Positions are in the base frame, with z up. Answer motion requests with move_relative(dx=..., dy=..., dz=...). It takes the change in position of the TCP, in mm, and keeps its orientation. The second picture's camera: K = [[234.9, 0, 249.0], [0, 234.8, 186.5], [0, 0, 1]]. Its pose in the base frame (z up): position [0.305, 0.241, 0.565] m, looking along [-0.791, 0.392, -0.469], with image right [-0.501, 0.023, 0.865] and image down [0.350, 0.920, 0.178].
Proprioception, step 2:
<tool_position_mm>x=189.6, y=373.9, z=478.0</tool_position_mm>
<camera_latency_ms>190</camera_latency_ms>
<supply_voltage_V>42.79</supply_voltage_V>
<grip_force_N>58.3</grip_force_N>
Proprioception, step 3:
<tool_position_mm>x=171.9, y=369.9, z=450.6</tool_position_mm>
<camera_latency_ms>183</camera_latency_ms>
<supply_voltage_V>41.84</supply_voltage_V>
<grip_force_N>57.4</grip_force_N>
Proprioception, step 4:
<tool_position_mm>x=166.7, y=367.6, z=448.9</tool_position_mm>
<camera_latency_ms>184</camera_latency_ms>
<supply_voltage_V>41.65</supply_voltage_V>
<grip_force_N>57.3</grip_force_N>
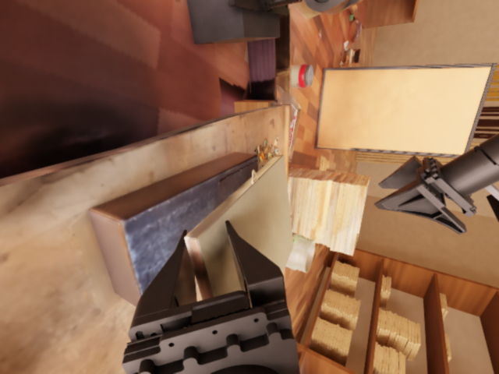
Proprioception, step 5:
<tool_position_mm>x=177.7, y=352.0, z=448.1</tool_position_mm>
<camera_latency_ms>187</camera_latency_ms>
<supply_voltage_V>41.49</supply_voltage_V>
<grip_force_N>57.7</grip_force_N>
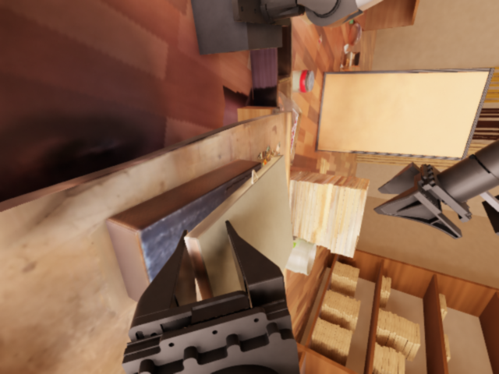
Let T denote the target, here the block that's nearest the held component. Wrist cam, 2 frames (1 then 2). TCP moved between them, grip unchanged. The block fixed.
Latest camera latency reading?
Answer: 187 ms
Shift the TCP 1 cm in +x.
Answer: move_relative(dx=10.0, dy=0.0, dz=0.0)
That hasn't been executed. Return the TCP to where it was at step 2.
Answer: move_relative(dx=11.9, dy=21.9, dz=29.9)
